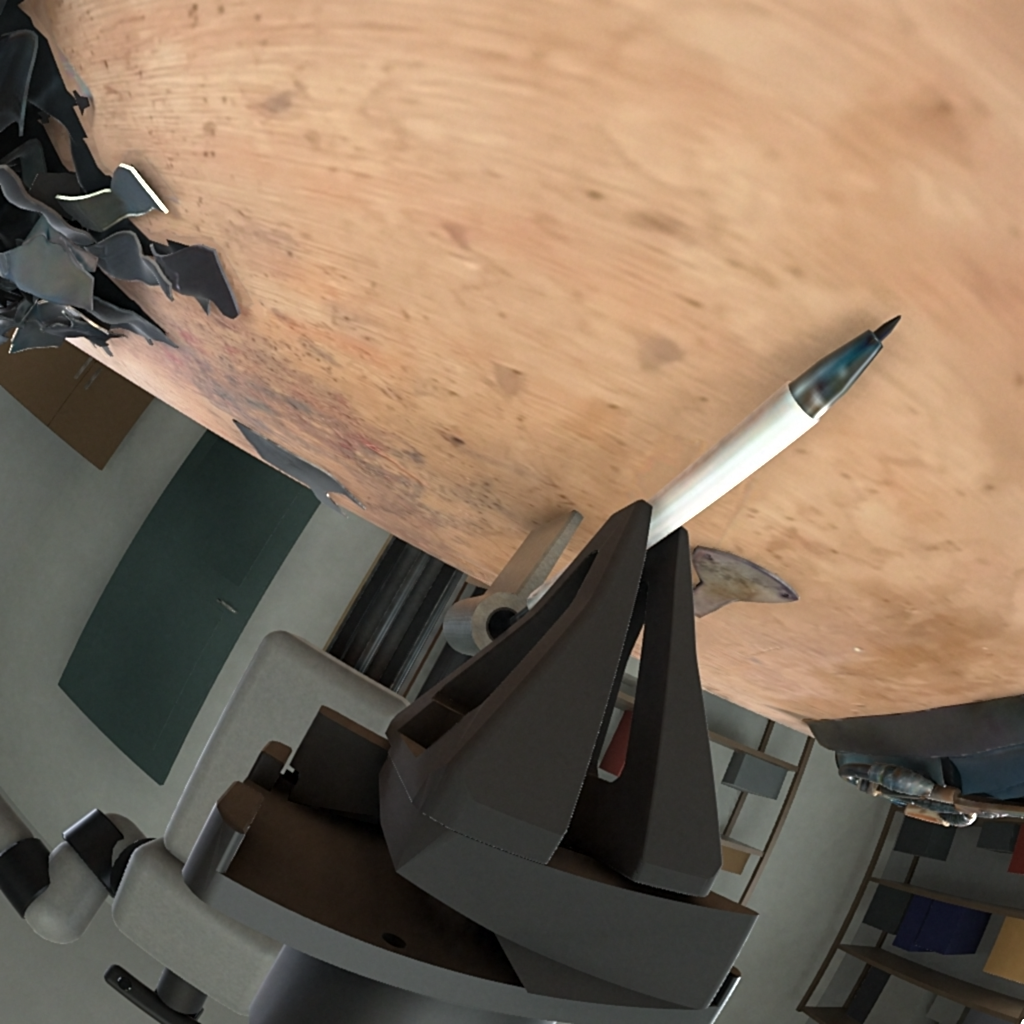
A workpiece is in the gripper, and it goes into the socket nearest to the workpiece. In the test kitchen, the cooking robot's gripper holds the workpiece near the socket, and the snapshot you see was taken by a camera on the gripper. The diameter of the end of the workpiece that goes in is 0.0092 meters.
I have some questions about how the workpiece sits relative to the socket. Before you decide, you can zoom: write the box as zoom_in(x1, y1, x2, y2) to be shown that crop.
zoom_in(450, 570, 550, 670)
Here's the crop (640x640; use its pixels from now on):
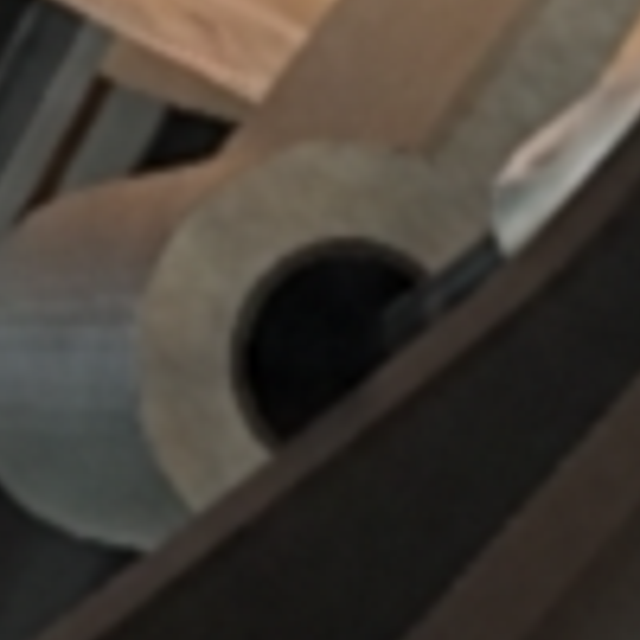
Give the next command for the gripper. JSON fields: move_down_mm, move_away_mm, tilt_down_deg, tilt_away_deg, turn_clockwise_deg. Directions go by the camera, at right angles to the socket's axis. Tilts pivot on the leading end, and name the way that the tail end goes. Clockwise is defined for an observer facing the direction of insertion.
{"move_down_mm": 1.2, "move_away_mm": -2.7, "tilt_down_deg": 17, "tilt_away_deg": -7, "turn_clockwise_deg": 0}
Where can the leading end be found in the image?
(408, 338)
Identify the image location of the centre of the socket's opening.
(348, 360)
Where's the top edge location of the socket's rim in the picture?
(346, 252)
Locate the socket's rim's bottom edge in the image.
(351, 469)
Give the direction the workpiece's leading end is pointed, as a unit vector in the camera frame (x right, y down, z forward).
[-0.42, 0.48, 0.77]
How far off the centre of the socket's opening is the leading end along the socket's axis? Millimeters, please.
2 mm
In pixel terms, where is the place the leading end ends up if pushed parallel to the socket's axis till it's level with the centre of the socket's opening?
(394, 338)
